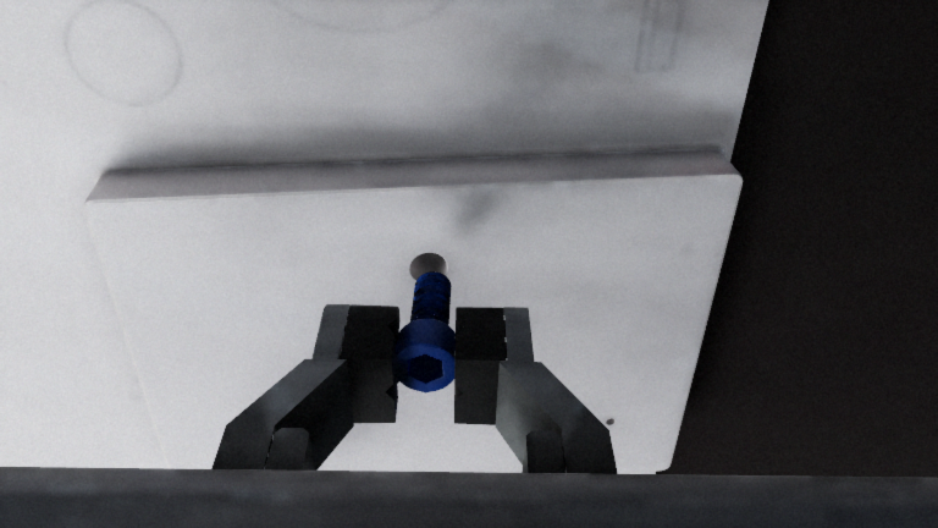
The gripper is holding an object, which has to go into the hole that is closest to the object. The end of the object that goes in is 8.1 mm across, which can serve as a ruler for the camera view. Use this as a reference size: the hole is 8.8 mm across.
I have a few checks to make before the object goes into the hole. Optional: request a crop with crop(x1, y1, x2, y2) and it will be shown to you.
crop(320, 180, 550, 410)
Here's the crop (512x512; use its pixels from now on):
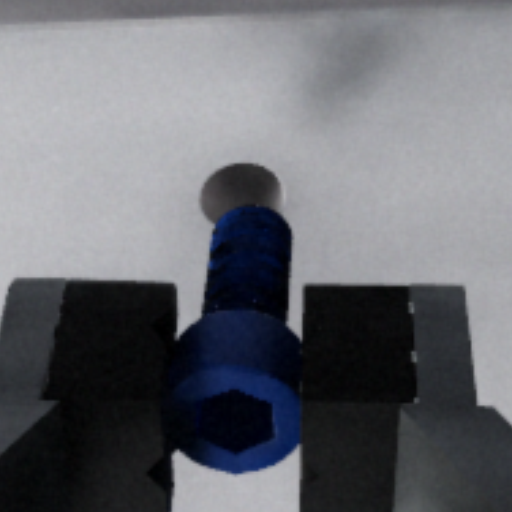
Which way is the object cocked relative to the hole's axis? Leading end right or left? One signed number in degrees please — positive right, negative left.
7
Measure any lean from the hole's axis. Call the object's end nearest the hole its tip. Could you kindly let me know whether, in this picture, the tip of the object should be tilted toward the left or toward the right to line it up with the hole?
The tip should be tilted toward the left.
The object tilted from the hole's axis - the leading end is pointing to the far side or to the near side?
far side
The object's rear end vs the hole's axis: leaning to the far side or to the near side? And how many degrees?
2° to the near side
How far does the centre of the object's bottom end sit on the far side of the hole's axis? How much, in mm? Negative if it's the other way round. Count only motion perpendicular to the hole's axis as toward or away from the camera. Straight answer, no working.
-3.8
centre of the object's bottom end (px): [252, 235]
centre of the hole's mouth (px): [242, 198]
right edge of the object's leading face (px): [292, 233]
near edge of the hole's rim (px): [238, 164]
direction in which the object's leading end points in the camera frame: [0.01, -0.55, 0.83]
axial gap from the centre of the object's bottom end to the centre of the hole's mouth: 12.0 mm
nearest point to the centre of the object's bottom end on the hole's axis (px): [250, 265]
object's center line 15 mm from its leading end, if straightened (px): [263, 329]
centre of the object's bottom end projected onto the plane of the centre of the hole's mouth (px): [244, 169]
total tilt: 7°
